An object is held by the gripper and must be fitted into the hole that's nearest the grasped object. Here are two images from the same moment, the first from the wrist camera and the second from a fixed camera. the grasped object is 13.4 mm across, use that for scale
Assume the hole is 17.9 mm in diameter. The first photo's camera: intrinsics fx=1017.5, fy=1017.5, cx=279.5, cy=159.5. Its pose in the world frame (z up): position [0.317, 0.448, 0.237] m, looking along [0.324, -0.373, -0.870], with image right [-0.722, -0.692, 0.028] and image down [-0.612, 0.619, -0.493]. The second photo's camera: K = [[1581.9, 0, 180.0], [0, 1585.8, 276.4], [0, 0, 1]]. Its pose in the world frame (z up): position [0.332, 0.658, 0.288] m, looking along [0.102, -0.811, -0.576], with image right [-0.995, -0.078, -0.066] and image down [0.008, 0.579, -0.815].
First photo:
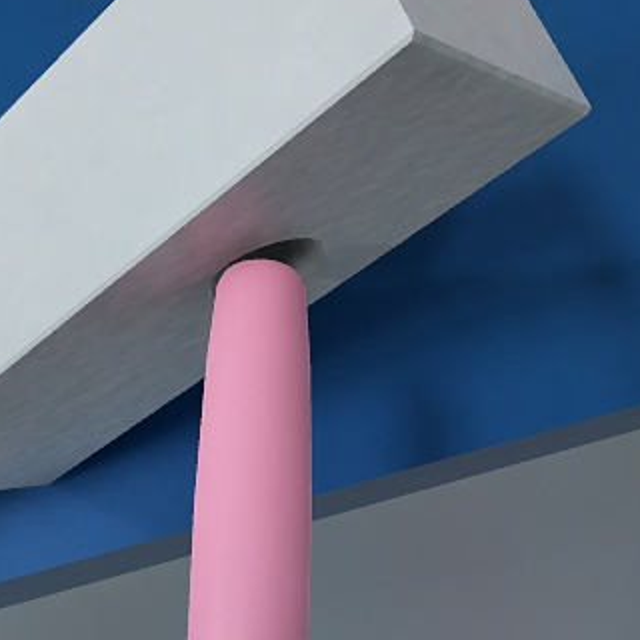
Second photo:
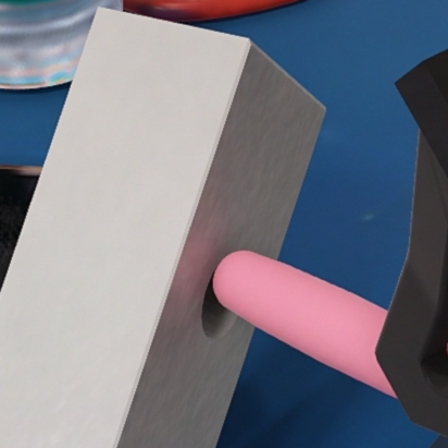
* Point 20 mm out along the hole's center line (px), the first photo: [318, 402]
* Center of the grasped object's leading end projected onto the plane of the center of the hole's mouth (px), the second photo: [216, 272]
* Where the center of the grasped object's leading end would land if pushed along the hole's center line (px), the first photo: [251, 254]
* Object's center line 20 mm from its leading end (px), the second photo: [301, 310]
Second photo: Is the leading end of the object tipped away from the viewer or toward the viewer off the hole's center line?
Away
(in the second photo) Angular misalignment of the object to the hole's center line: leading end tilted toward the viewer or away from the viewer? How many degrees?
21.3° away
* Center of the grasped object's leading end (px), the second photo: [234, 277]
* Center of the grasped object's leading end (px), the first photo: [261, 280]
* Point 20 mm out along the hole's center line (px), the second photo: [314, 323]
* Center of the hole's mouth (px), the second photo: [224, 296]
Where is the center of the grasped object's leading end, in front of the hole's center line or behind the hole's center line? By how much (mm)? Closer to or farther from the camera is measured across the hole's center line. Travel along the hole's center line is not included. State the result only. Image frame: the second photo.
7 mm in front
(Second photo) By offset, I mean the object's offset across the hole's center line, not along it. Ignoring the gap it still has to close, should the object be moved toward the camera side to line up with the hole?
No
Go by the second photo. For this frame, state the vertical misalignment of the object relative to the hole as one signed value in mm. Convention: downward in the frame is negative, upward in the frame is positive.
+4 mm
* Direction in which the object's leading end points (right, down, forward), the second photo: [-0.60, -0.30, 0.74]
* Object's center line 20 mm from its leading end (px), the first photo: [256, 422]
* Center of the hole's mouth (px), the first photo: [268, 270]
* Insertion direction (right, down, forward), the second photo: [-0.85, -0.25, 0.46]
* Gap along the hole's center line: 4 mm
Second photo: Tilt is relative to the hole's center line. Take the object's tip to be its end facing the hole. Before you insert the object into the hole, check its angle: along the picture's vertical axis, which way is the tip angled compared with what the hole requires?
Up
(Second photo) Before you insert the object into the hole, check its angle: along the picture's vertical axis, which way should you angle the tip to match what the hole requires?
Down
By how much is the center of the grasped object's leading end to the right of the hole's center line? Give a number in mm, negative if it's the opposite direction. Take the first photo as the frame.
-1
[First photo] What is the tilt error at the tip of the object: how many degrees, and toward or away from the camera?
11.7° away from the camera
